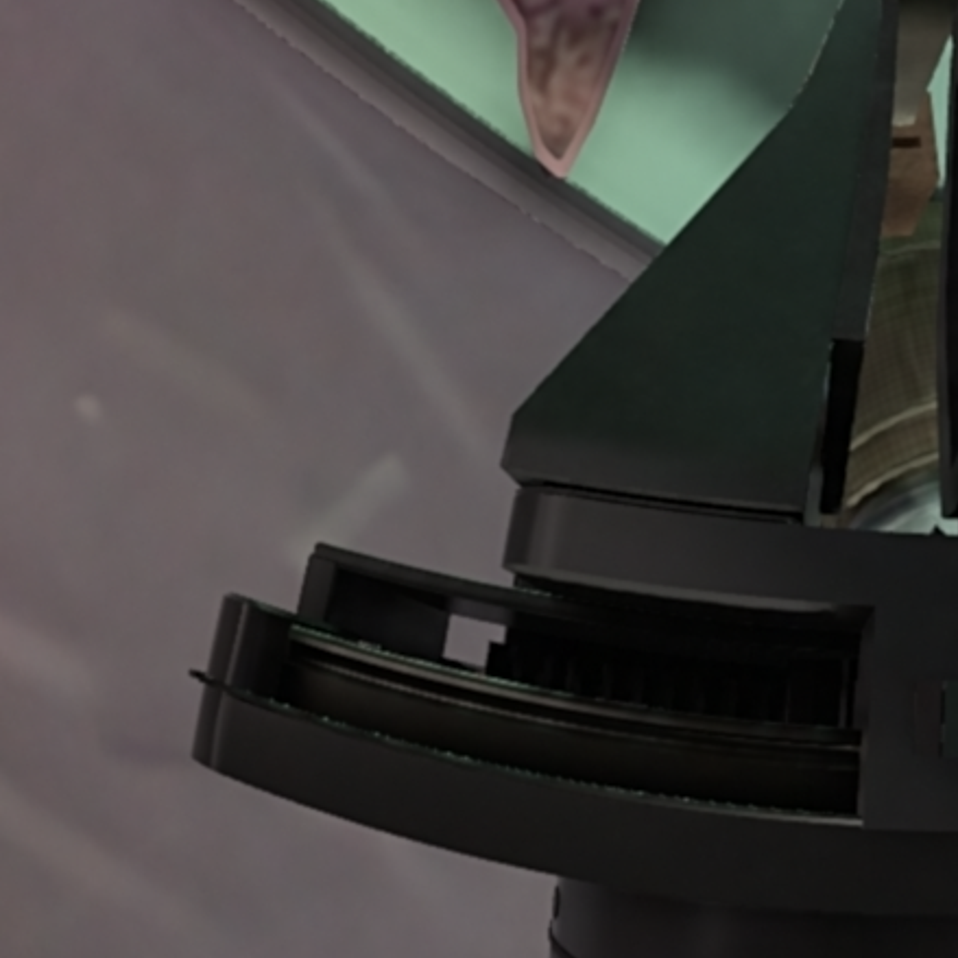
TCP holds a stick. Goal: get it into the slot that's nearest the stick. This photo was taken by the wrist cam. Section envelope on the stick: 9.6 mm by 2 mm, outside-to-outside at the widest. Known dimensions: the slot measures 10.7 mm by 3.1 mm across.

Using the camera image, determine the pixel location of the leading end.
[891, 120]
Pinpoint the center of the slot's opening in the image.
[900, 142]
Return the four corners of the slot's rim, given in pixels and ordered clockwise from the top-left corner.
[878, 137], [920, 136], [922, 147], [879, 149]
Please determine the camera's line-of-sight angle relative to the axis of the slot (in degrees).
24.5 degrees
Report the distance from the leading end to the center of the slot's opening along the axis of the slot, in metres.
0.0221 m
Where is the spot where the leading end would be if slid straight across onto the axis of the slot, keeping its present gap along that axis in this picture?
[914, 104]
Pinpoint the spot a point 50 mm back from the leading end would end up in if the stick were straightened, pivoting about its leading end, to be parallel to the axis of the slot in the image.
[928, 7]
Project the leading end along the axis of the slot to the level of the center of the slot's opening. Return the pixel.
[878, 157]
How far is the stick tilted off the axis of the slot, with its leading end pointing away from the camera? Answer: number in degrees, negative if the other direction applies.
15.5
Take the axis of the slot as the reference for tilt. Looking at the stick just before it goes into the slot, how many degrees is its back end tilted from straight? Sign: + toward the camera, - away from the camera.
+15.5°
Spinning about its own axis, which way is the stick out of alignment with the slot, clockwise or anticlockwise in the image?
It's out clockwise.
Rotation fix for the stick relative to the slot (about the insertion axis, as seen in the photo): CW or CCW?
CCW
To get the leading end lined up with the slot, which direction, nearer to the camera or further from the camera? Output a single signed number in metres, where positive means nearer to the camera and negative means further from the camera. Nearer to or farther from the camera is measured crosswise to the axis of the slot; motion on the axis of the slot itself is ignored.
-0.0058
